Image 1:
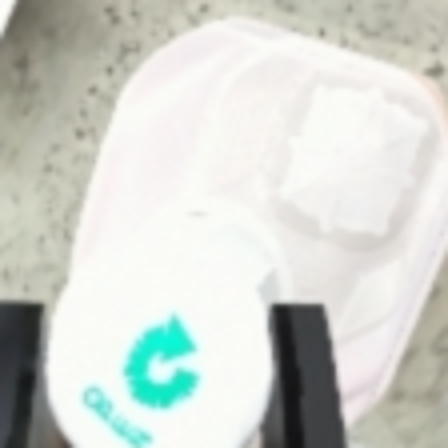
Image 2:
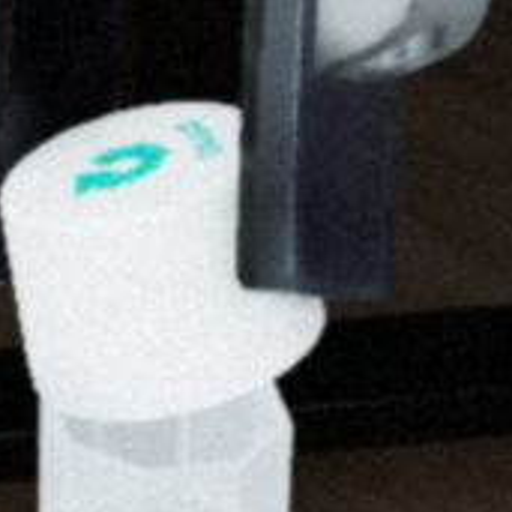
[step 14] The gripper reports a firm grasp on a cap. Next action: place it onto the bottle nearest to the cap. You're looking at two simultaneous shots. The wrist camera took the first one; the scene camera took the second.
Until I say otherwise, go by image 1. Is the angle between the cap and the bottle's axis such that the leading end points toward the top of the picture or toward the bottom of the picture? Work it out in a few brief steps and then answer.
Leading end at [160, 340]
20 mm back along its center line: [162, 373]
If it were straight, that would be at [119, 377]
The difference has a component of 5.5 px toward the top of the picture
At about 7.16 px/mm, that's 5.5 / 7.16 = 0.8 mm
Its tail end leans asin(0.8 / 20) = 2° that way, so its leading end points toward the bottom of the picture
Answer: down
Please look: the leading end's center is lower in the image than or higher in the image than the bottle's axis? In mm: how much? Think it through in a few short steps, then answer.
Leading end at [160, 340], bottle at [172, 314]
Gap along the axis ≈ 6.3 mm
Pushed straight on, it lands at [171, 330]
Its miss has a component of 15.9 px toward the bottom of the picture
Scale that way ≈ 6.11 px/mm
Offset = 15.9 / 6.11 = 2.6 mm
Answer: lower, 2.6 mm
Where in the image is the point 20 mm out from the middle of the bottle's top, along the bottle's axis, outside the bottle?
[134, 346]
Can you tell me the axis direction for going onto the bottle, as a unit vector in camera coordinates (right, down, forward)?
[0.28, -0.26, 0.92]
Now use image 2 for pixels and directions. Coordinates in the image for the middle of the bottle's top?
[166, 408]
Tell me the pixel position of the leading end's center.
[180, 350]
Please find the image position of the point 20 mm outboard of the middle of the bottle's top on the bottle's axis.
[171, 253]
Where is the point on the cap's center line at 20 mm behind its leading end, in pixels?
[136, 187]
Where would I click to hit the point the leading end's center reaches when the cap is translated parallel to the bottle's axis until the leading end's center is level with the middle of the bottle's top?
[178, 398]
